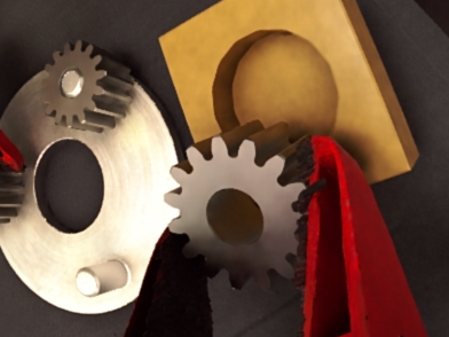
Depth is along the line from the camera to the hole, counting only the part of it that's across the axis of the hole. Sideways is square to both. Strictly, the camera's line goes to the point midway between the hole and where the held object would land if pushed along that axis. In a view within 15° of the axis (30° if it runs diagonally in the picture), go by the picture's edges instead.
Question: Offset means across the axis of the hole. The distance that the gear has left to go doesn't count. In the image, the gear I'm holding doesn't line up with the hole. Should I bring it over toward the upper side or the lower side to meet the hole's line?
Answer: upper
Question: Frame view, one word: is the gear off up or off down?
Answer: down
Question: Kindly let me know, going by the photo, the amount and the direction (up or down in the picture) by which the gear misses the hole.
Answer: Down, 25.5 mm
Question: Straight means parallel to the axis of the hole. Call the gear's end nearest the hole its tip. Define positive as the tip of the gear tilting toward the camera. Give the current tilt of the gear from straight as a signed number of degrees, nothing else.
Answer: -4
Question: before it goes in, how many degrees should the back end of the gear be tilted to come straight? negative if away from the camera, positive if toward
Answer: -4°
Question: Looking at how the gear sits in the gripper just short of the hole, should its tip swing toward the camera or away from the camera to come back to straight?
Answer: Its tip should swing 4° toward the camera.
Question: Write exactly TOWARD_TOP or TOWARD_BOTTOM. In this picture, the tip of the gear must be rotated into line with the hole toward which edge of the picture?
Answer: TOWARD_BOTTOM
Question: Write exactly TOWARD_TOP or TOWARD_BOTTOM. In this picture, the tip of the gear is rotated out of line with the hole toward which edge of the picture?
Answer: TOWARD_TOP
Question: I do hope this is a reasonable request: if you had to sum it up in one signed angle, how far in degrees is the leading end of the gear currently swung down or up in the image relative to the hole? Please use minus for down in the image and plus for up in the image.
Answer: +3°
